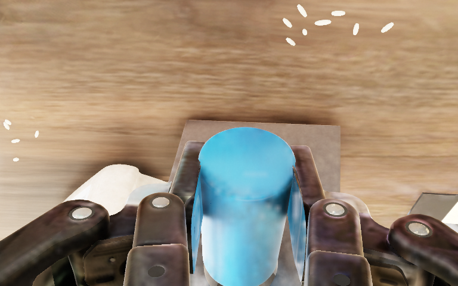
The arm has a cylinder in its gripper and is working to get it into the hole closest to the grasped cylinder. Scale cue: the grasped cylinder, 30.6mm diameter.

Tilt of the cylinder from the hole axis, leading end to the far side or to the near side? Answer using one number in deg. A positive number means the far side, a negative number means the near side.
-3
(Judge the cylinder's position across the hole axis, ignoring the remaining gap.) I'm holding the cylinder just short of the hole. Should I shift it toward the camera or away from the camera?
I should shift it away from the camera.
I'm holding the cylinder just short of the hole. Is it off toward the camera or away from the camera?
It's off toward the camera.
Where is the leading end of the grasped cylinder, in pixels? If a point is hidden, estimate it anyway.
(240, 254)
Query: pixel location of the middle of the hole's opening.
(240, 262)
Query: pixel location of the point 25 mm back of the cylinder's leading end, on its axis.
(243, 220)
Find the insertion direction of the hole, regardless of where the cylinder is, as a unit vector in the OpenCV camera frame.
[0.12, 0.62, 0.77]
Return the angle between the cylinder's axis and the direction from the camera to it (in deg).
29
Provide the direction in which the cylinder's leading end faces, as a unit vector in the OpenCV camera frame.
[-0.02, 0.69, 0.73]
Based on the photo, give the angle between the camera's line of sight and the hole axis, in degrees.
24
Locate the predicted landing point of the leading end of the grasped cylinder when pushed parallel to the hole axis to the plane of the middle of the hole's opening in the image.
(243, 266)
